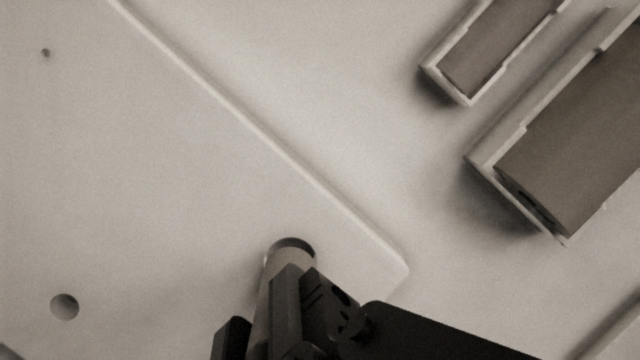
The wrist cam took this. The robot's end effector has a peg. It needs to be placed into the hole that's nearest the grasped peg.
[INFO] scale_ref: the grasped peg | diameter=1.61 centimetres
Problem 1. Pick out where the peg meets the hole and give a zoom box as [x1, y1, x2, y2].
[230, 210, 350, 330]
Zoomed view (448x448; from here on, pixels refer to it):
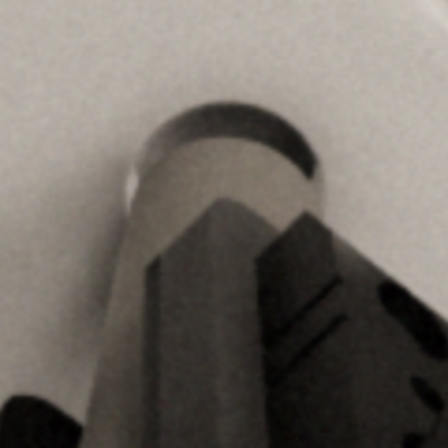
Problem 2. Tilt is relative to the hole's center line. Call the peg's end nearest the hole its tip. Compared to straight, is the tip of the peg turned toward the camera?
Yes
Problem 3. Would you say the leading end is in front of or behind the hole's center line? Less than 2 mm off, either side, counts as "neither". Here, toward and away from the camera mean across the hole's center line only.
neither
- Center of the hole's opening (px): (226, 198)
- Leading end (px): (225, 222)
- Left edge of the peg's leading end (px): (129, 221)
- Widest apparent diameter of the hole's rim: 198 px
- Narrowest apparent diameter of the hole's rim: 187 px
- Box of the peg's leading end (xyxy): [129, 134, 322, 307]
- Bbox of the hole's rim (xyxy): [127, 104, 324, 290]
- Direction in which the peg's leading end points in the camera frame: [0.02, -0.34, 0.94]
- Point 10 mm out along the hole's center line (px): (226, 239)
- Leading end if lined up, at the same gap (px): (226, 218)
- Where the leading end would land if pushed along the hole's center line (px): (225, 202)
